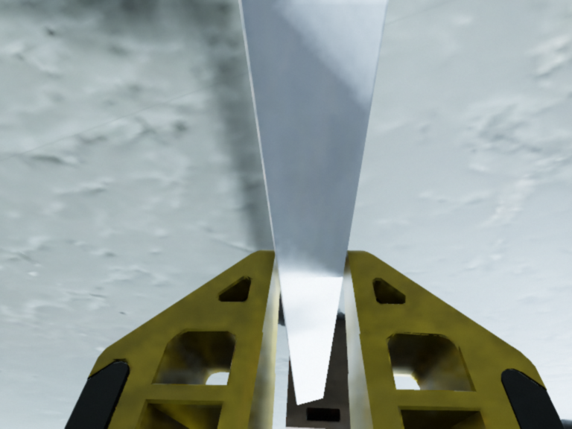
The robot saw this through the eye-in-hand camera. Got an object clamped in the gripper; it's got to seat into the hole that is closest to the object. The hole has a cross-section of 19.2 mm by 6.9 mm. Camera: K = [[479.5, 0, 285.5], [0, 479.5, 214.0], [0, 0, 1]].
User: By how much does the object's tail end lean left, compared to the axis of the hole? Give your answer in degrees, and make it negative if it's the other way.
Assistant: -1
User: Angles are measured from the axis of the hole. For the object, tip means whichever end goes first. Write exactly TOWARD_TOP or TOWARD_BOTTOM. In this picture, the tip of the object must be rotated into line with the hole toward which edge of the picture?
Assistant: TOWARD_BOTTOM
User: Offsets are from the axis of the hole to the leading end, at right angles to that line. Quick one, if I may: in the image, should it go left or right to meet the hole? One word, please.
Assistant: right
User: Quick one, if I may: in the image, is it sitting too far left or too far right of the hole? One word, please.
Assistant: left
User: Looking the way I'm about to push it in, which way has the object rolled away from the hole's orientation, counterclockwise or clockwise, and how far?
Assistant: Counterclockwise, 17°.
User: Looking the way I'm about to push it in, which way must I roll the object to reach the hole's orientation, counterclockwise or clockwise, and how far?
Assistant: Clockwise, 17°.
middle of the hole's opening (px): (323, 414)
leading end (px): (309, 399)
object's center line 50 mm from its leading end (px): (310, 381)
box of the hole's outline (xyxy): [305, 407, 340, 421]
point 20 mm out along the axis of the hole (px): (322, 404)
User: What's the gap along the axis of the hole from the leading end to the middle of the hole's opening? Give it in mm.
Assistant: Unclear from nearly end-on: roughly 10 to 40 mm. A look from the side would settle it.
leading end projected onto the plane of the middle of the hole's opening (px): (310, 413)
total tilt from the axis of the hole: 7°
